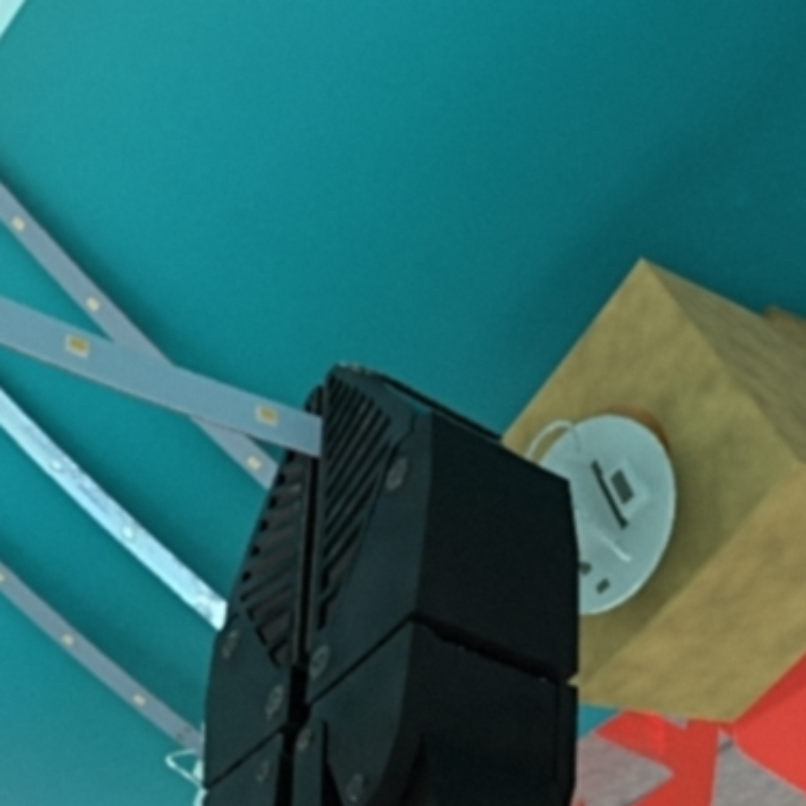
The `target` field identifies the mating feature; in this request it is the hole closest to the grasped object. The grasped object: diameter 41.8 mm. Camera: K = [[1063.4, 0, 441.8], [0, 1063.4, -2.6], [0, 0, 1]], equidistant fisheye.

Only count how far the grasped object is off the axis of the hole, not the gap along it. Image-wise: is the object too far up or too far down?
Too far down
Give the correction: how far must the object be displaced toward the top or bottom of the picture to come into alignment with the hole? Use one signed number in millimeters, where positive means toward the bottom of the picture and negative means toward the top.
-4.2 mm
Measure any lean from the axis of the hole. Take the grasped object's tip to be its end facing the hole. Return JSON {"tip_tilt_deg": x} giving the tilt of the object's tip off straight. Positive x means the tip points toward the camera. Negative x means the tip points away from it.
{"tip_tilt_deg": -5}
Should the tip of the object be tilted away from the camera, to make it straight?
No
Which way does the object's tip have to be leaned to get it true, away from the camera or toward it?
Toward
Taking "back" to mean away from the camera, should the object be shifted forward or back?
back
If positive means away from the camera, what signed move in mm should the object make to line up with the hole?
+15.0 mm
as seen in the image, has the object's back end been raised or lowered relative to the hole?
it's been lowered.
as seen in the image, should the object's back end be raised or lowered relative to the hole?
it should be raised.
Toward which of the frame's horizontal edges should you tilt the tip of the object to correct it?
Toward the bottom edge
